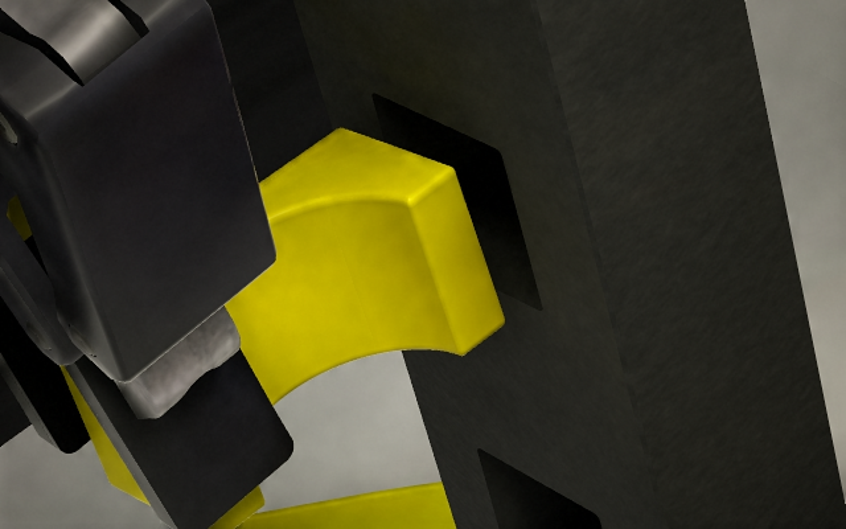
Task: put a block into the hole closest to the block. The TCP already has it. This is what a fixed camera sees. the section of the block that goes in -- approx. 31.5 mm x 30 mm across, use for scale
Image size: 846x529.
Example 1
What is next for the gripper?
Roll the block 5.2 degrees clockwise, as seen from its tail end. Then slide it straight in.

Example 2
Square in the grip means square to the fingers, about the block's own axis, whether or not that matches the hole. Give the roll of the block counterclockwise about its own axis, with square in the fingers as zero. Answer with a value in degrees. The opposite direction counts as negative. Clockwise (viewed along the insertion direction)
-1.0

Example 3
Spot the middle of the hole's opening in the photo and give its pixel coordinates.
(455, 202)

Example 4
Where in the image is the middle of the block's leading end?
(424, 224)

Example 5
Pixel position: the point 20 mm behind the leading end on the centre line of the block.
(330, 293)

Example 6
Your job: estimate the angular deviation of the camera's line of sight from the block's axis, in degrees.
64.1

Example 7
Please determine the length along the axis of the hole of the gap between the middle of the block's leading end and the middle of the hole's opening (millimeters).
6

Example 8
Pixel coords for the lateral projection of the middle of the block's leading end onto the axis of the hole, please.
(426, 224)
